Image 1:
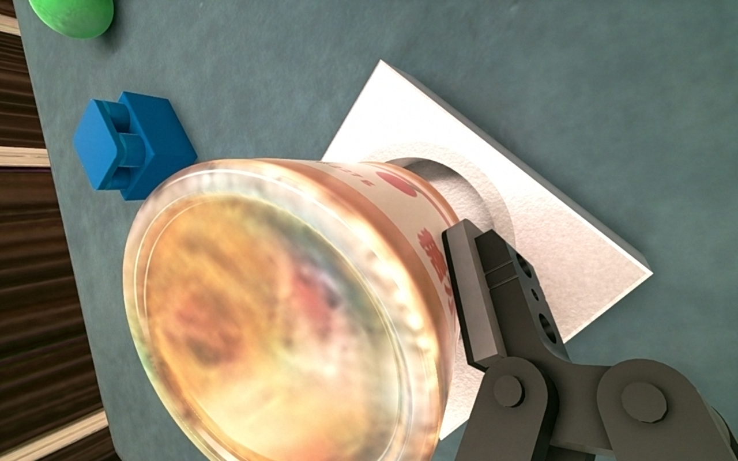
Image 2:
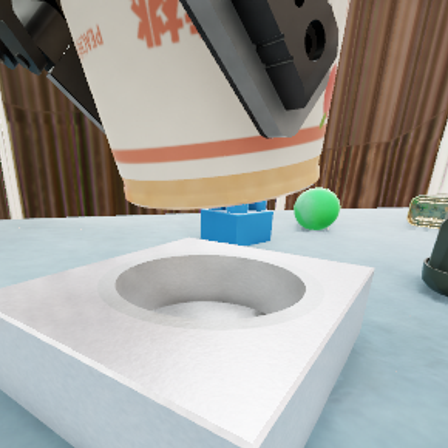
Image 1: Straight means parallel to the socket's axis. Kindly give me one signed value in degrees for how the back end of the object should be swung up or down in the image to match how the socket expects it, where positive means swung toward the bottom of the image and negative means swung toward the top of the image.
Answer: -9.5°
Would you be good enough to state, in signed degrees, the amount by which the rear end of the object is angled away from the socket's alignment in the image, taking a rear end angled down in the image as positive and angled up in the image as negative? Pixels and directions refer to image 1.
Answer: +9.5°
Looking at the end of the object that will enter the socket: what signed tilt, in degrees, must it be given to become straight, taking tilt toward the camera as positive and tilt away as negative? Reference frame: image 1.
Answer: 2.8°
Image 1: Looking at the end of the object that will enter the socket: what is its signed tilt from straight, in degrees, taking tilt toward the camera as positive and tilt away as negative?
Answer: -2.8°
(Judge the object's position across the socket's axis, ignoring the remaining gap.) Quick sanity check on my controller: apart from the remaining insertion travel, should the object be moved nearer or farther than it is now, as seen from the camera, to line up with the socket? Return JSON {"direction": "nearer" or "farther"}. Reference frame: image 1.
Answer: {"direction": "farther"}
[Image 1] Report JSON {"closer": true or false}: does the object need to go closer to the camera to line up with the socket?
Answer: {"closer": false}
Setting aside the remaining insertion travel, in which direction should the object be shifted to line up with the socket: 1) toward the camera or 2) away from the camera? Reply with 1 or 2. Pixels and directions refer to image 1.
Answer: 2
